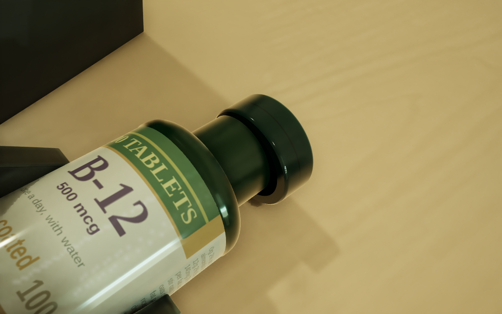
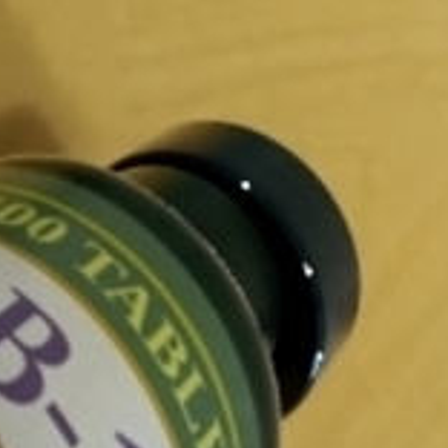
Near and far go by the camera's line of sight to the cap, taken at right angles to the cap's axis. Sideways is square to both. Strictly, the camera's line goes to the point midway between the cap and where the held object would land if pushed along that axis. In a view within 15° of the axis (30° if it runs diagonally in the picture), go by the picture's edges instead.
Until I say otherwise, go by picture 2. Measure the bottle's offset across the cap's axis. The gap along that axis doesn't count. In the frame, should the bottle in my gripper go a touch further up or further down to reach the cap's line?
down
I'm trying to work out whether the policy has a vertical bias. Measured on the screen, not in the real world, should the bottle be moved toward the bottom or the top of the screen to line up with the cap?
Bottom
